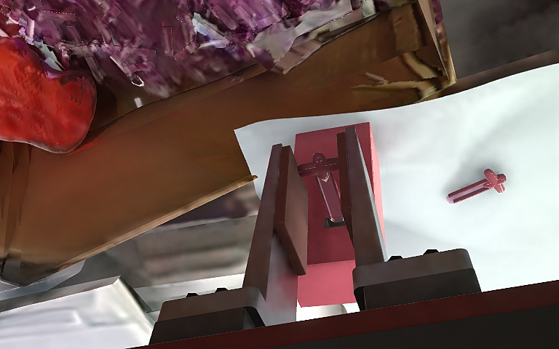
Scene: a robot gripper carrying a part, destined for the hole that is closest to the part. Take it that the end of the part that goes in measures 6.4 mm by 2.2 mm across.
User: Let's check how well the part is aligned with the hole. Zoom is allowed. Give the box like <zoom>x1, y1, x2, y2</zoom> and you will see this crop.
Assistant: <zoom>260, 140, 370, 250</zoom>
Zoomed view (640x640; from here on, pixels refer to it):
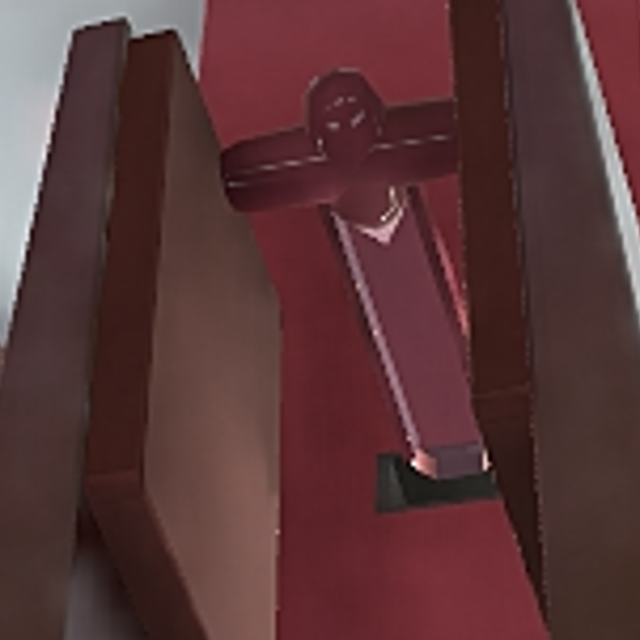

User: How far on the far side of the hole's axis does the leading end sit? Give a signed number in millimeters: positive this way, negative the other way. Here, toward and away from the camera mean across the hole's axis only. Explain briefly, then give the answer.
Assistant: Leading end at [460, 466], hole at [452, 474]
Gap along the axis ≈ 2.5 mm
Pushed straight in, it lands at [468, 490]
Its miss has a component of 20.5 px nearer to the camera
Scale that way ≈ 11.2 px/mm
Offset = 20.5 / 11.2 = 1.8 mm
Final answer: -1.8

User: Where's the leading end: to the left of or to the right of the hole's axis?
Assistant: right

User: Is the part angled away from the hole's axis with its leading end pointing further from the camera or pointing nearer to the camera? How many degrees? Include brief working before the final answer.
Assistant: If it were straight, the part would be seen about 43° from end-on
It's seen about 52° from end-on
Its back end leans 52 - 43 = 9° further from the camera, so its leading end points nearer to the camera
Final answer: 9 degrees nearer

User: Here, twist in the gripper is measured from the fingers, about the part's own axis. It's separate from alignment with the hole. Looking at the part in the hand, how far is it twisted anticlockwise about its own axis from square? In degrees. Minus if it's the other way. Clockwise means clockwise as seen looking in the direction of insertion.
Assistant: -2

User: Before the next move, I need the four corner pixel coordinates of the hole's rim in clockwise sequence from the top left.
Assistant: [390, 457], [515, 441], [516, 491], [389, 507]

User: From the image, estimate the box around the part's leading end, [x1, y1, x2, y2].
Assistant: [419, 449, 502, 483]

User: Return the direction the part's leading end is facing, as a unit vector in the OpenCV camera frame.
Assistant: [0.31, 0.80, 0.52]

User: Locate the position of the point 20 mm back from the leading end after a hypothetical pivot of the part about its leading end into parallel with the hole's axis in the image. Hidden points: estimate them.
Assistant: [391, 255]

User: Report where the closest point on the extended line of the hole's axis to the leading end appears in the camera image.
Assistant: [444, 450]
